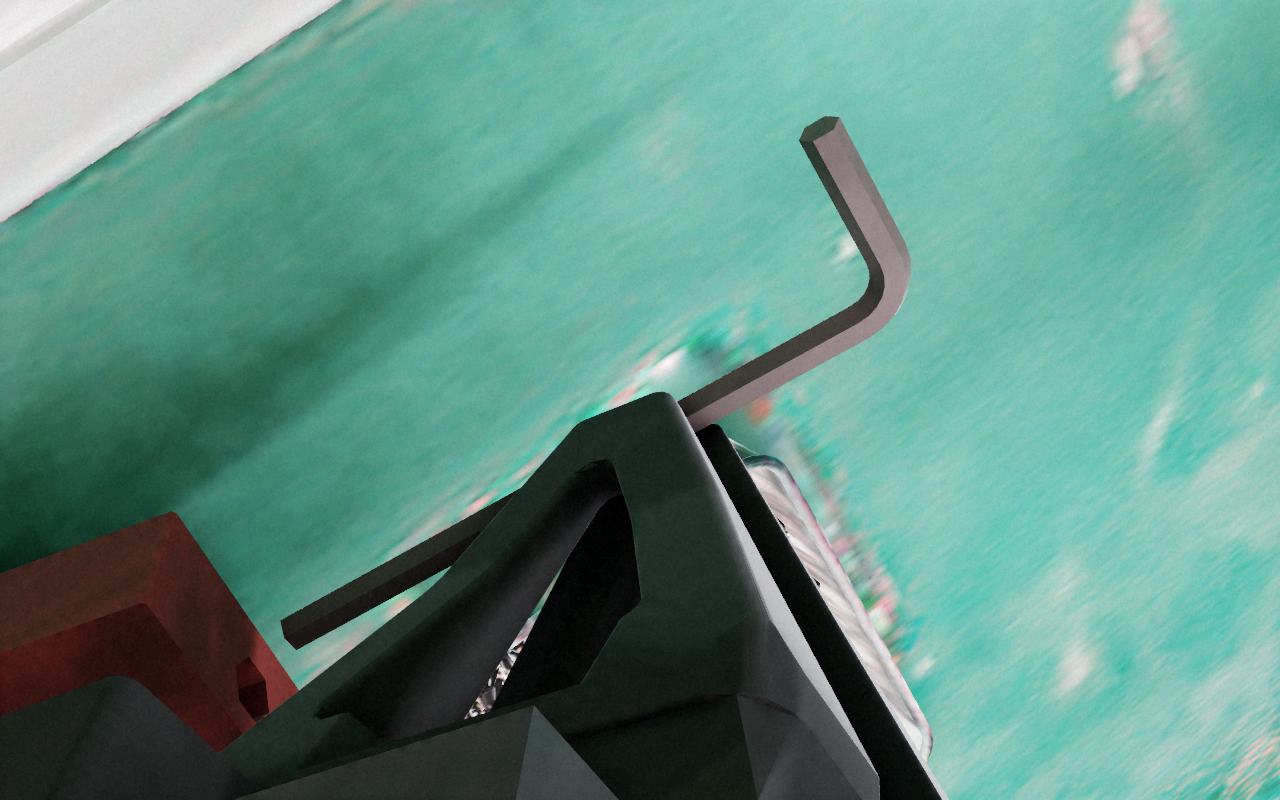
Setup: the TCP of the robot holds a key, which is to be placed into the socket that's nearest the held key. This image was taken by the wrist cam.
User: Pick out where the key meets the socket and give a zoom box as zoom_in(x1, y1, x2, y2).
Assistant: zoom_in(150, 470, 480, 800)
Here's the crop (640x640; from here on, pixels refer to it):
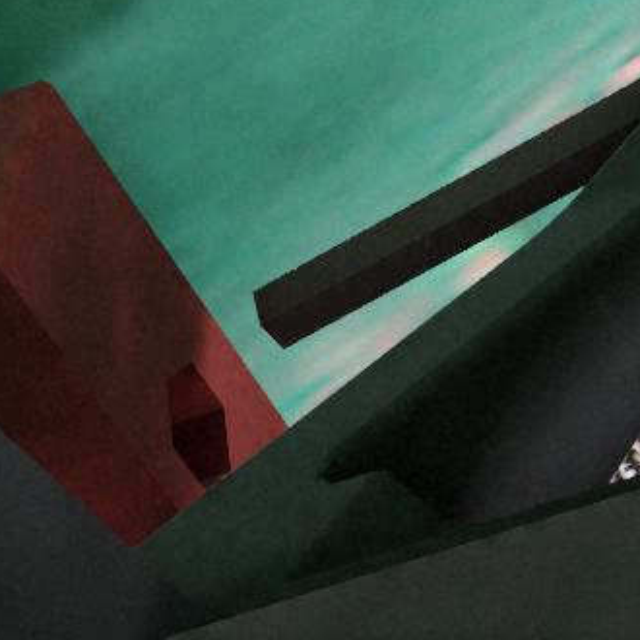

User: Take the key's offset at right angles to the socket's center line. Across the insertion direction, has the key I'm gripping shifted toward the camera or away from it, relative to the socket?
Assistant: It has shifted away from the camera.

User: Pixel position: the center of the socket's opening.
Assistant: [199, 426]

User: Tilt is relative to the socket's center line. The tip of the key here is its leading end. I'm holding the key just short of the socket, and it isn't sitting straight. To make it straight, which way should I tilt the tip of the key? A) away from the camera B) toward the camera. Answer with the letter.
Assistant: B

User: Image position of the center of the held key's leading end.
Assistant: [275, 316]

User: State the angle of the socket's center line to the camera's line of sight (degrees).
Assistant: 65 degrees

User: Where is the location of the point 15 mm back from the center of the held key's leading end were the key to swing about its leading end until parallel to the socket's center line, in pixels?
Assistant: [467, 249]

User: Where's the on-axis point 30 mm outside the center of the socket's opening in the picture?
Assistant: [587, 291]

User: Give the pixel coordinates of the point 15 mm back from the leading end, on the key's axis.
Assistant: [447, 221]

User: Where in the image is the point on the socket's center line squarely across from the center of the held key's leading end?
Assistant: [288, 395]

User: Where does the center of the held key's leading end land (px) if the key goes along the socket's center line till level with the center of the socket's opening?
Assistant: [187, 346]

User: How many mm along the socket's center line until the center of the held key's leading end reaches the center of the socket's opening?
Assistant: 7.0 mm
